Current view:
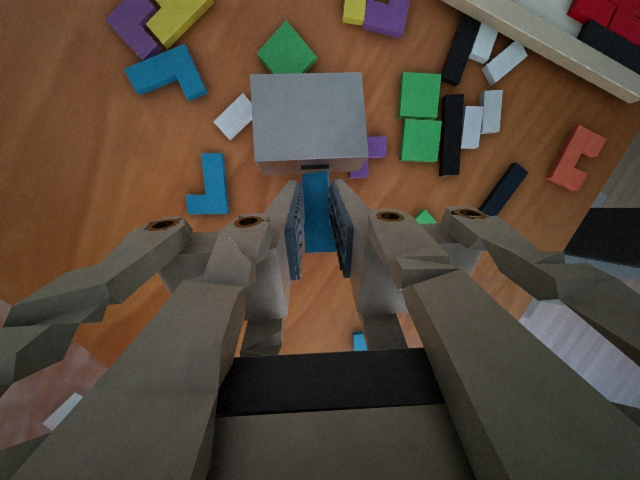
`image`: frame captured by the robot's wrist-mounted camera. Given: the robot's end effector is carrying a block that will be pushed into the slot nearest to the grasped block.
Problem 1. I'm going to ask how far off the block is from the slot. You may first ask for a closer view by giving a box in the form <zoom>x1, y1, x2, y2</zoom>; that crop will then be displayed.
<zoom>240, 150, 370, 280</zoom>
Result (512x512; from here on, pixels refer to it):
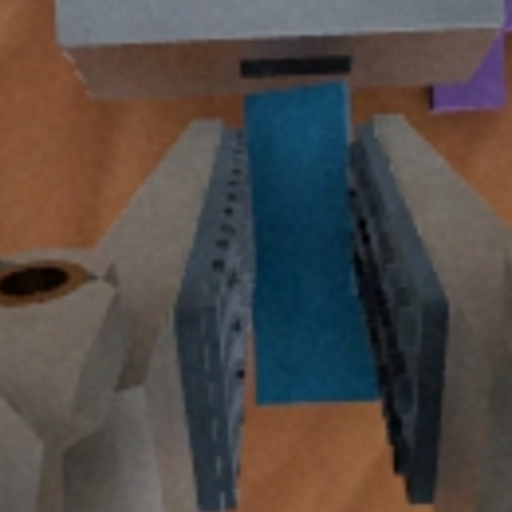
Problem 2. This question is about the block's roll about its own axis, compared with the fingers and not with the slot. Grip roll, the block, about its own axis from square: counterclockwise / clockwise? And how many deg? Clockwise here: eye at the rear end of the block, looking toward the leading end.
counterclockwise, 15.8°
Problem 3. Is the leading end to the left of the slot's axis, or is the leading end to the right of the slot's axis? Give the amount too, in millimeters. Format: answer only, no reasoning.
left, 0.2 mm
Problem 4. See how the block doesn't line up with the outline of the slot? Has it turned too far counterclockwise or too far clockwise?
counterclockwise
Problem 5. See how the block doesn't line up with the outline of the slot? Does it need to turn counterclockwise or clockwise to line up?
clockwise
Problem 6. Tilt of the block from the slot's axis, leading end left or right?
right
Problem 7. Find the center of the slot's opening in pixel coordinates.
(296, 67)
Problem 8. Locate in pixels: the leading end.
(296, 93)
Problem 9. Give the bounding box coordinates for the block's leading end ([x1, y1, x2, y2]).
[243, 79, 349, 105]
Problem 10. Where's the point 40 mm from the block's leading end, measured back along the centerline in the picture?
(308, 369)
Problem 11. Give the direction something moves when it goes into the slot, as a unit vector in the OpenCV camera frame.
[-0.07, -1.00, 0.04]
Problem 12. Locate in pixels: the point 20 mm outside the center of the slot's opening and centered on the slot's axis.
(306, 203)
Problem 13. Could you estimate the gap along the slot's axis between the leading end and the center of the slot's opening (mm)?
3.9 mm
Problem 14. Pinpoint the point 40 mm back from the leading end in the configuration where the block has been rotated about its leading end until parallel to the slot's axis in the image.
(315, 369)
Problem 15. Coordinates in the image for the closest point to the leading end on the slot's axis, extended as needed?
(298, 93)
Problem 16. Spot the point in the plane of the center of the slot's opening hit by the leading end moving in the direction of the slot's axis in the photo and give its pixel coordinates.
(294, 66)
